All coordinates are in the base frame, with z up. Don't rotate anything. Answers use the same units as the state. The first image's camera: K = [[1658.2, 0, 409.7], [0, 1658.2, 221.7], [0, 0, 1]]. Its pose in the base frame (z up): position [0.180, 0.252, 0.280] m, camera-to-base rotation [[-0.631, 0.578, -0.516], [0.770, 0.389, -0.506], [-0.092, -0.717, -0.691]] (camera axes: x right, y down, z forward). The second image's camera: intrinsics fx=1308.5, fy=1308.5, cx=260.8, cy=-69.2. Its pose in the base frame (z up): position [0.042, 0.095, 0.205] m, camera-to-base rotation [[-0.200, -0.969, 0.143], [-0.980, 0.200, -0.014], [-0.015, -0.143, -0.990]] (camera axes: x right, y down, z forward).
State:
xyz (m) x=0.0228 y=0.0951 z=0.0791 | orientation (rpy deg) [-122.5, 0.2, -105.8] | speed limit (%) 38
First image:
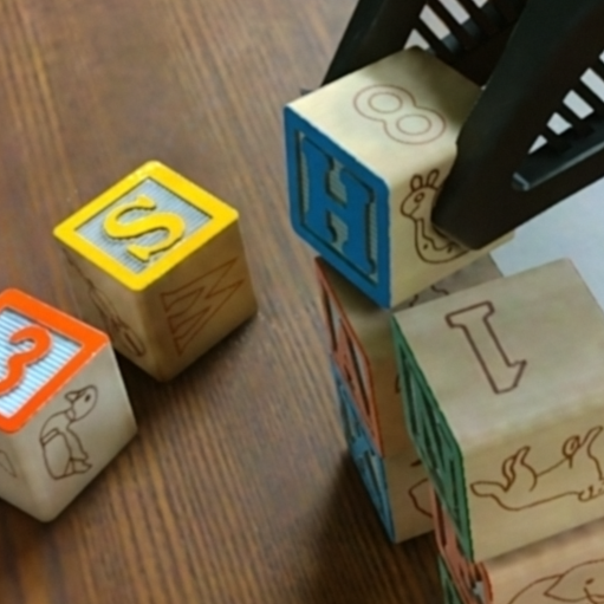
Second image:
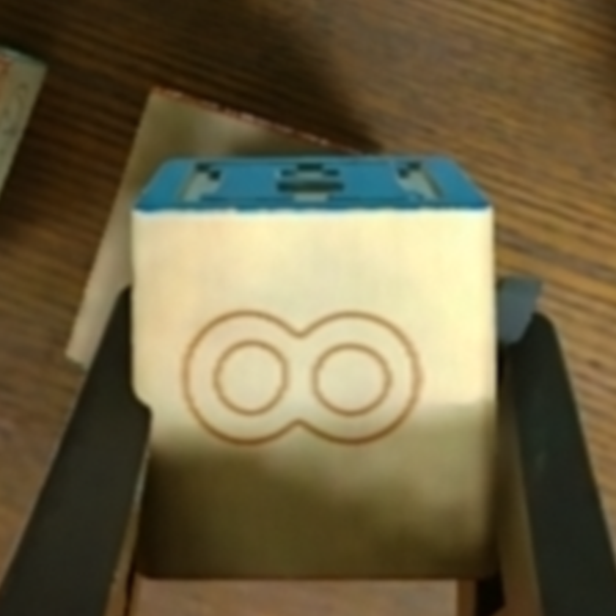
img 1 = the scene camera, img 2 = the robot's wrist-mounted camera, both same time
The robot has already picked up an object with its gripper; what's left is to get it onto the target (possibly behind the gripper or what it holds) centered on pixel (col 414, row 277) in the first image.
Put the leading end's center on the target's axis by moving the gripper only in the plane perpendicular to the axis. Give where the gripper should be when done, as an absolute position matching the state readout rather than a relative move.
x=0.0277 y=0.1017 z=0.0791

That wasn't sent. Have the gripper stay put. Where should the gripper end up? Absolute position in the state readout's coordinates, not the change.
x=0.0228 y=0.0951 z=0.0791
